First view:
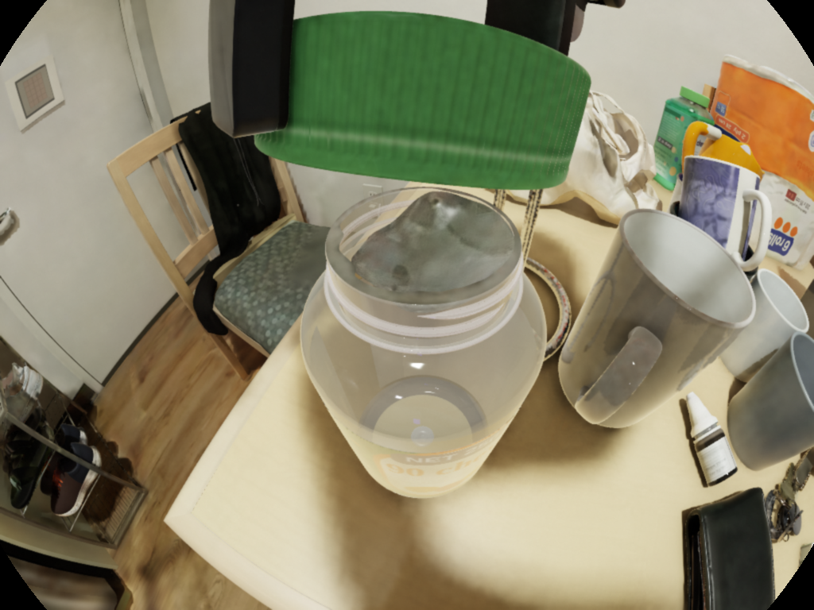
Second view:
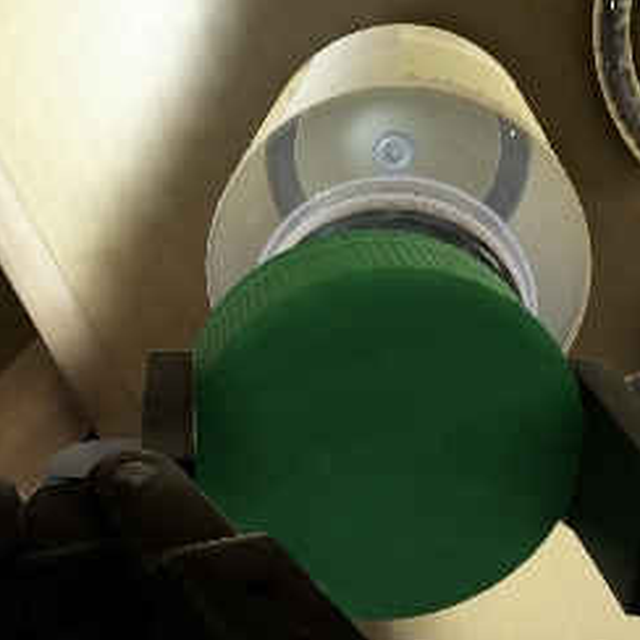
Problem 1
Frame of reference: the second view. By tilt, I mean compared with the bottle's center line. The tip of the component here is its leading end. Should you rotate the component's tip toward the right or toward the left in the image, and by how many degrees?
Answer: Toward the right, 12°
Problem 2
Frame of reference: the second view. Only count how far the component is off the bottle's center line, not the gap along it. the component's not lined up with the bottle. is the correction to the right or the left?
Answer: to the right
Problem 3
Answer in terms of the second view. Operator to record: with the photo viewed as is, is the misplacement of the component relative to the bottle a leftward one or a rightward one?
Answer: Leftward
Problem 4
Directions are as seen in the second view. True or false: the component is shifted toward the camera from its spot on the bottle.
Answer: False
